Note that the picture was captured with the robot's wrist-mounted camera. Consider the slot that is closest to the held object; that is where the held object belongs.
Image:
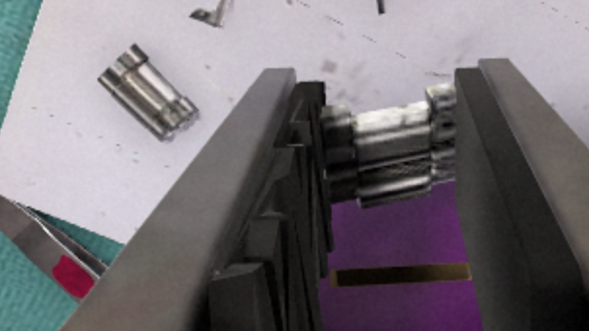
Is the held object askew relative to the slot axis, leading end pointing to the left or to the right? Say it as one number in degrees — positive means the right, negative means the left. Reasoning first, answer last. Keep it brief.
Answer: Leading end at [394, 199]
10 mm back along its center line: [391, 138]
If it were straight, that would be at [389, 129]
The difference has a component of 1.5 px to the right
At about 7.98 px/mm, that's 1.5 / 7.98 = 0.2 mm
Its tail end leans asin(0.2 / 10) = 1° that way, so its leading end points to the left
Answer: -1
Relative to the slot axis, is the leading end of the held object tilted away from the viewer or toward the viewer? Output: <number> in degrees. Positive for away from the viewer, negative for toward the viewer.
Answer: 14
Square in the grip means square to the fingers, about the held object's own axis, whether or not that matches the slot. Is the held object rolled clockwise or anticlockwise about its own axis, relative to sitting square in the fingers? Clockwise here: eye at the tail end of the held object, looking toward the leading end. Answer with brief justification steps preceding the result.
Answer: Across its leading end, its midline runs from [358, 207] to [428, 191]
Square in the fingers, that would run from [357, 201] to [430, 197]
So it's rolled about 15° anticlockwise
Answer: anticlockwise
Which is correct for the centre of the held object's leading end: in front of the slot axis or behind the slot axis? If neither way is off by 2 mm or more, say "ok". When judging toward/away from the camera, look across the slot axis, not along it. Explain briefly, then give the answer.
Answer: Leading end at [394, 199], slot at [401, 274]
Gap along the axis ≈ 12.1 mm
Pushed straight in, it lands at [399, 275]
Its miss has a component of 0.9 px toward the viewer
Scale that way ≈ 3.93 px/mm
Offset = 0.9 / 3.93 = 0.2 mm
Answer: ok
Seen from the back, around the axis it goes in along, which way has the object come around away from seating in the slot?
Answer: Counterclockwise
